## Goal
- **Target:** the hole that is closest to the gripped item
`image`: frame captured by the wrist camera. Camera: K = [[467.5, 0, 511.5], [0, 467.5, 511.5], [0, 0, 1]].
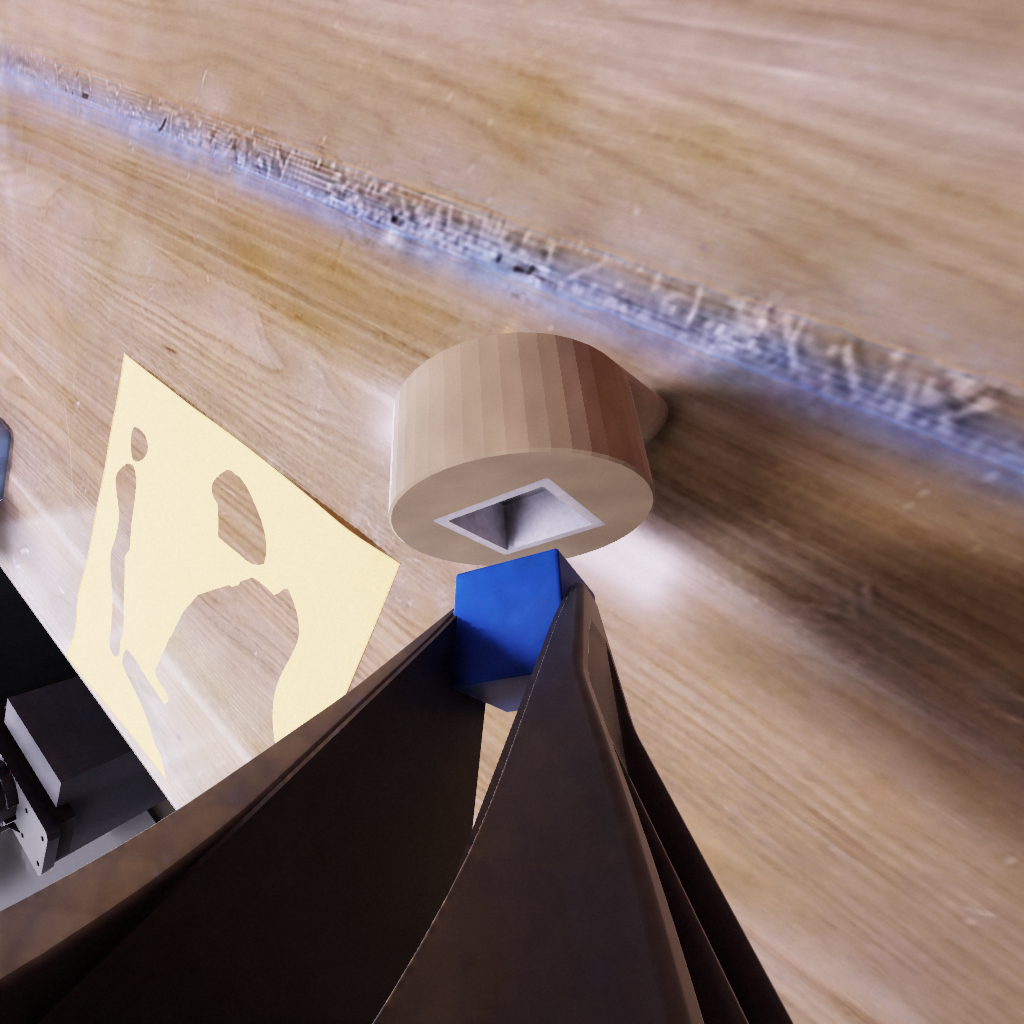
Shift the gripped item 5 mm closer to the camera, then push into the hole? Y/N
No. That move goes the wrong way. Tilt the gripped item's back end 3° right and 10° farther from the camera, pivoting on its leading end. Twist it 7° counterclockwise, as seen from its back end. Move the gripped item 5 mm farther from the camera. Then push it straight in.
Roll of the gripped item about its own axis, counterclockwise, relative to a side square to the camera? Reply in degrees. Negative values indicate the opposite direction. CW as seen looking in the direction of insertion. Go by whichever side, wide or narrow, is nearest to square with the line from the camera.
24
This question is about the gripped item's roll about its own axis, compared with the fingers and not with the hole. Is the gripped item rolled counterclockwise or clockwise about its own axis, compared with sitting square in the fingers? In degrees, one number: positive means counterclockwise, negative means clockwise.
3
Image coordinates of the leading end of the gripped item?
(528, 583)
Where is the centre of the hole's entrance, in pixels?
(522, 522)
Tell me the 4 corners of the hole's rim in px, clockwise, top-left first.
(447, 520), (542, 486), (592, 524), (507, 550)
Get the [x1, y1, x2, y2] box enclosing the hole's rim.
[447, 486, 592, 550]
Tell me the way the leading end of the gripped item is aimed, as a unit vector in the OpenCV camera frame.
[-0.02, -0.81, 0.59]
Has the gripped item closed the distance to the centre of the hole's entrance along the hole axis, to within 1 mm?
No
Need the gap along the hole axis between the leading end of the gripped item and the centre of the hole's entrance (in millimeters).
18 mm
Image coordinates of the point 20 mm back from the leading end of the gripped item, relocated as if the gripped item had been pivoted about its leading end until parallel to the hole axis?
(536, 671)
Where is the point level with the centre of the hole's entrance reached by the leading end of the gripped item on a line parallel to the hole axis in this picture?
(521, 514)
